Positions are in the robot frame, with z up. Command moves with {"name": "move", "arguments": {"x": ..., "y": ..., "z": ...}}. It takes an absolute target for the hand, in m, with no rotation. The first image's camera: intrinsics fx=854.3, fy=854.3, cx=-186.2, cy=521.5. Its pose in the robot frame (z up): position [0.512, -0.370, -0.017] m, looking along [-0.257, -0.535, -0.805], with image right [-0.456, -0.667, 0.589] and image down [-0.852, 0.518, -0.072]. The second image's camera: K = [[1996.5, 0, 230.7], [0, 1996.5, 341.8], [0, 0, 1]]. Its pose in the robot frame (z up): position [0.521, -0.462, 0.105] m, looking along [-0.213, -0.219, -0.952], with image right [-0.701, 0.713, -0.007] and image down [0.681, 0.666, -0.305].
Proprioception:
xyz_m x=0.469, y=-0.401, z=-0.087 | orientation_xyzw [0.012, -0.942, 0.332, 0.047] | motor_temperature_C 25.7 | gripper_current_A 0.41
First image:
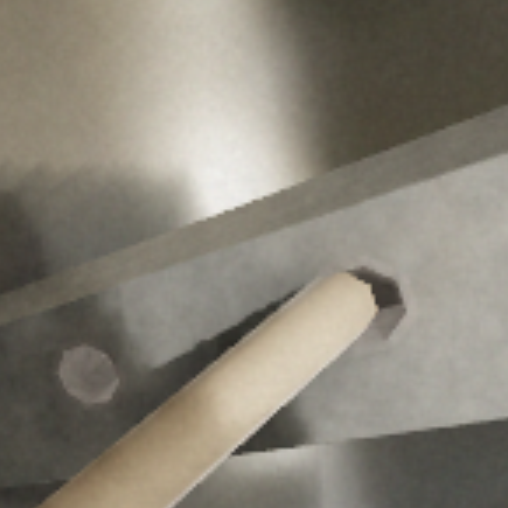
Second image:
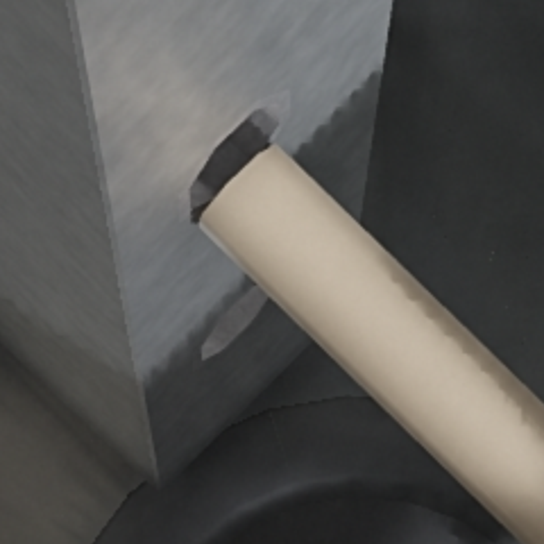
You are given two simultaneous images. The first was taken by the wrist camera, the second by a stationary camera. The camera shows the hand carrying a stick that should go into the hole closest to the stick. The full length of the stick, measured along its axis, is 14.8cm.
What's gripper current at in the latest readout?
0.41 A
